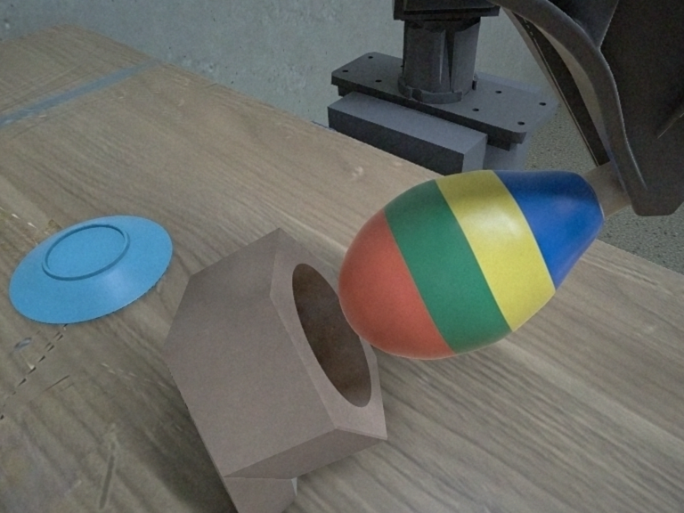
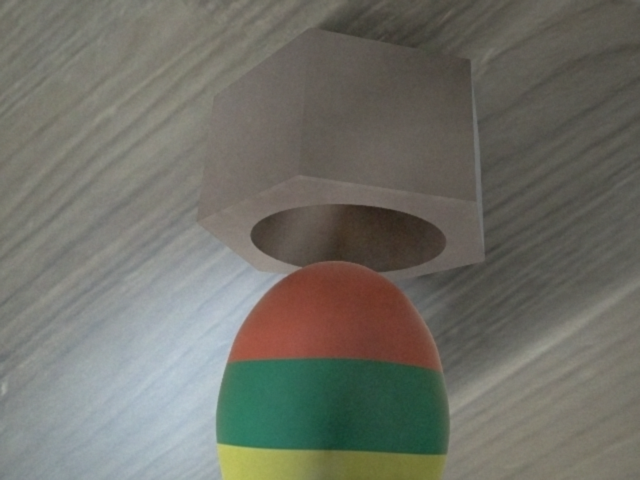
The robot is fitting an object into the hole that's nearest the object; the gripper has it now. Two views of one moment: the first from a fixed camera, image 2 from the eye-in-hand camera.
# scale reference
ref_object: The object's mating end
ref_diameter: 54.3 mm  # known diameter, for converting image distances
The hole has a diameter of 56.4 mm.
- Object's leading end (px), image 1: (346, 315)
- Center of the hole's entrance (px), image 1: (334, 332)
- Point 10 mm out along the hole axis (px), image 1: (358, 321)
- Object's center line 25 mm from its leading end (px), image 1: (411, 283)
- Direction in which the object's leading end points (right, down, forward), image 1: [-0.87, 0.45, 0.22]
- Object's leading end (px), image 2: (337, 264)
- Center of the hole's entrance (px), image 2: (347, 244)
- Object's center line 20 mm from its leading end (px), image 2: (335, 338)
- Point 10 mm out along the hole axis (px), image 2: (346, 276)
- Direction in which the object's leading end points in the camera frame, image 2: [0.04, -0.94, 0.34]
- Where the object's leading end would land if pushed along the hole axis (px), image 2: (338, 233)
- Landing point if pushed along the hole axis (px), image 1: (323, 326)
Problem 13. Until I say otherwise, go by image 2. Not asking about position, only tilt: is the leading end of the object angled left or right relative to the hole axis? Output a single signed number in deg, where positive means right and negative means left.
-1
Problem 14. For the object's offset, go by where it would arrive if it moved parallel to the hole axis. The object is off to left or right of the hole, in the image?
Left
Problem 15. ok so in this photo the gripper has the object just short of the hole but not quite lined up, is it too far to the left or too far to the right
too far to the left
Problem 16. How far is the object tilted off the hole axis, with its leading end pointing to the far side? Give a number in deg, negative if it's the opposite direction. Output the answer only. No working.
-1
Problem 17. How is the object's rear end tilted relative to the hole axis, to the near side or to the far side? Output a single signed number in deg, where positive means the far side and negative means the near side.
+1
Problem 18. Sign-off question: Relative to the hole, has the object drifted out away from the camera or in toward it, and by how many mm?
In toward the camera, 8.5 mm
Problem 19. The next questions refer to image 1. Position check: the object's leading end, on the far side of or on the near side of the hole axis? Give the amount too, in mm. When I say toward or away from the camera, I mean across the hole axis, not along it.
8.1 mm to the near side
